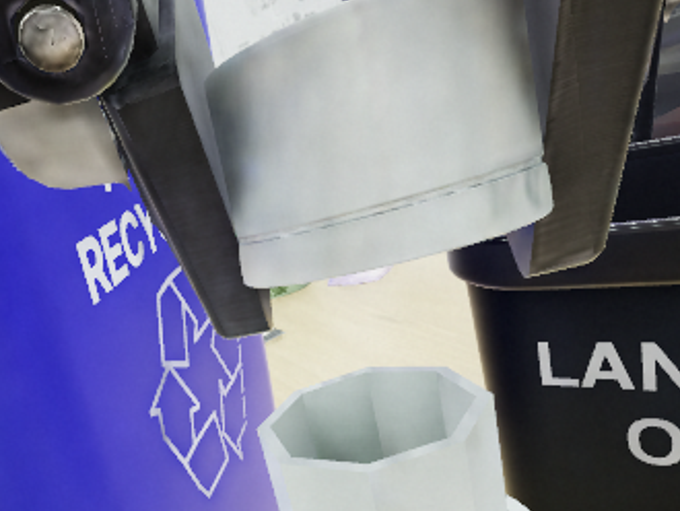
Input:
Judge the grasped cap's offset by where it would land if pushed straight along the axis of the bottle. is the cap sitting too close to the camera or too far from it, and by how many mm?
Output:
too far from the camera, 3.9 mm
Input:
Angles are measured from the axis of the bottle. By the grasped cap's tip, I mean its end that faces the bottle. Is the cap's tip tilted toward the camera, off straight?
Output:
Yes.
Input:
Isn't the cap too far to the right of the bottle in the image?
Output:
Yes
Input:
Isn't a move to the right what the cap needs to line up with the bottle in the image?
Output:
No
